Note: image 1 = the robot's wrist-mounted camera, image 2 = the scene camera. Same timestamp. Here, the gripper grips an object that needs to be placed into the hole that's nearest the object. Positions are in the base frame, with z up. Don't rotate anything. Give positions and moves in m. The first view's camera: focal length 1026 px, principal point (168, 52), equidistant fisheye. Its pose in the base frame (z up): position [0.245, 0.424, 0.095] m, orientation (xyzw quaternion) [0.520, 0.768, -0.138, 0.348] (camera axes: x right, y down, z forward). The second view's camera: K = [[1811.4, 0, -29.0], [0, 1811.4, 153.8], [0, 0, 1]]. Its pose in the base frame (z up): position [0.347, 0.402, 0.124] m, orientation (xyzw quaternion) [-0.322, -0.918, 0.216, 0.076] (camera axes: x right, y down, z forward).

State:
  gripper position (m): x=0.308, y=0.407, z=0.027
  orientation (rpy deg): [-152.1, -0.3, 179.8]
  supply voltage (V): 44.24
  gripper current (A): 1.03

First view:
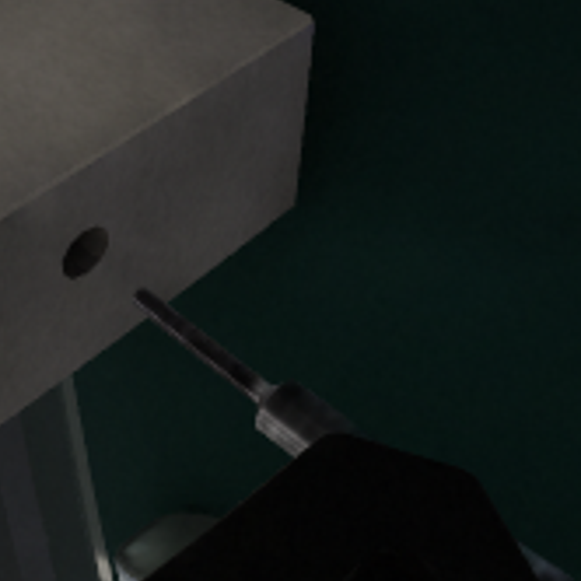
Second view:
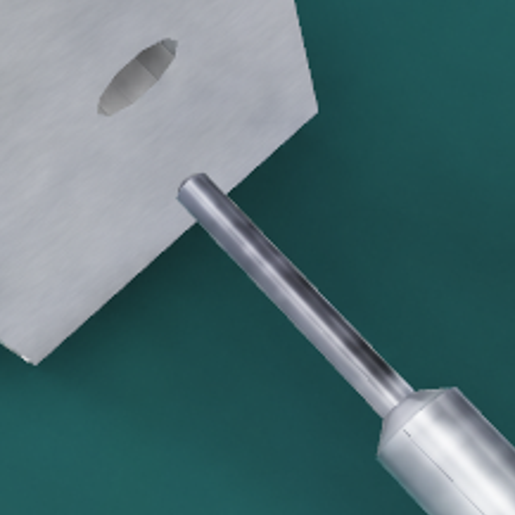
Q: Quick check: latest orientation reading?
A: [-152.1, -0.3, 179.8]
